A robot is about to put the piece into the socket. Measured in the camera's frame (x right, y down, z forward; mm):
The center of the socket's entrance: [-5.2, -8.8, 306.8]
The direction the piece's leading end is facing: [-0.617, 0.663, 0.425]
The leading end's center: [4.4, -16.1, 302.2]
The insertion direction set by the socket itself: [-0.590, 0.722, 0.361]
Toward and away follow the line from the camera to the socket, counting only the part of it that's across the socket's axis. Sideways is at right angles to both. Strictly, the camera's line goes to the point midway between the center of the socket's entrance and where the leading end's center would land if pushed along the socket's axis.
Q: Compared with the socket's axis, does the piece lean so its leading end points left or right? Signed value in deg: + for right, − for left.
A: -3

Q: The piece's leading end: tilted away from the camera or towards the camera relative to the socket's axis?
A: Away

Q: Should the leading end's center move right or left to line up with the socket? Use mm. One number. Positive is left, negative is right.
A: 3
